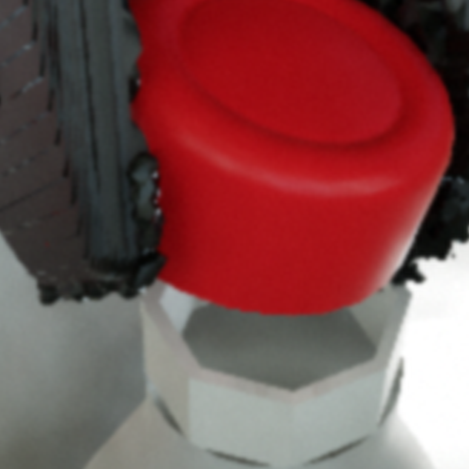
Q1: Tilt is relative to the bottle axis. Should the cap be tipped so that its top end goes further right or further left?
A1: left
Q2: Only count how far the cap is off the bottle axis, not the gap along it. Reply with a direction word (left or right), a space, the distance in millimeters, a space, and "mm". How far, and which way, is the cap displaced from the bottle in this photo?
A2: left 3 mm
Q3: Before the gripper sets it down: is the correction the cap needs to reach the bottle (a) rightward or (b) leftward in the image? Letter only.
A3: a
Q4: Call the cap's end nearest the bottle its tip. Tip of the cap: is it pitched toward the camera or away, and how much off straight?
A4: Toward, 5°
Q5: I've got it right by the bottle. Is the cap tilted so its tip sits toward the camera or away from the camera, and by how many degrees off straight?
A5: Tip toward the camera, 5°
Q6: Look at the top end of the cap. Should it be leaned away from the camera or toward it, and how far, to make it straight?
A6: Toward the camera, 5 degrees
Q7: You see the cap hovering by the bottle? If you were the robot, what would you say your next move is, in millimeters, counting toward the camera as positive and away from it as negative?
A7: +4 mm
